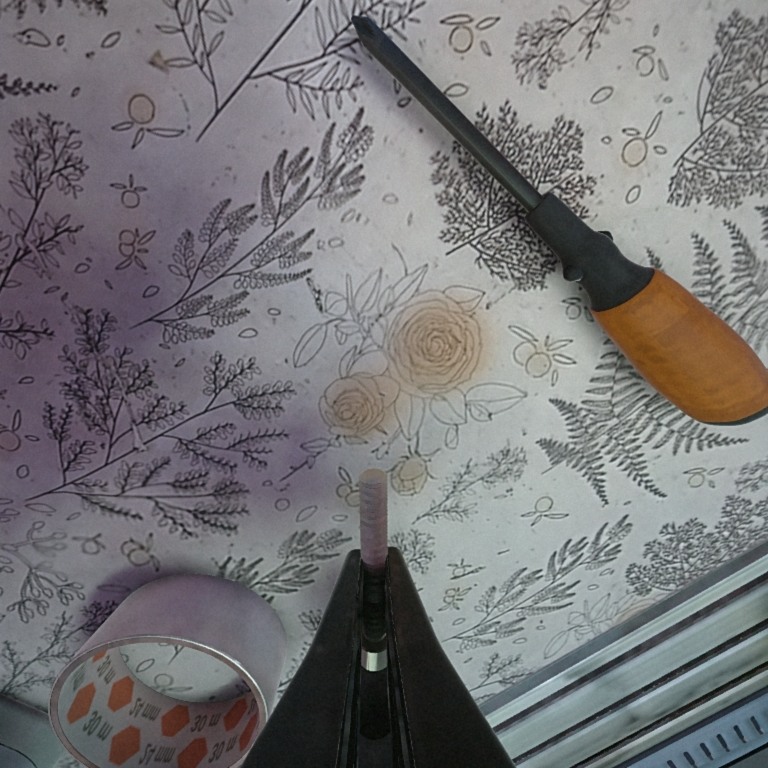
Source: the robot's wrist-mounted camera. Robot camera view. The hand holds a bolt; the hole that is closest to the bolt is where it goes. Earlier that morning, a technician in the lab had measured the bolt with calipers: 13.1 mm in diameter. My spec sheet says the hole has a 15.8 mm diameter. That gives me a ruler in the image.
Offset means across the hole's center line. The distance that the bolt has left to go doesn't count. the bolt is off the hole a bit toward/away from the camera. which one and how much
away, 5.4 mm

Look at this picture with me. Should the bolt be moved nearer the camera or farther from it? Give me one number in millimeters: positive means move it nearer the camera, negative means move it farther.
+5.4 mm

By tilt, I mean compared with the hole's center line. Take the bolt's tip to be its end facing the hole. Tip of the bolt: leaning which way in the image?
Left

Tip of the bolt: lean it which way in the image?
Right

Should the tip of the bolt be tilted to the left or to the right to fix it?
The tip should be tilted to the right.

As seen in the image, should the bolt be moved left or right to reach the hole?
Left

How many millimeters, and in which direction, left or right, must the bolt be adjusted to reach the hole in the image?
0.9 mm, left
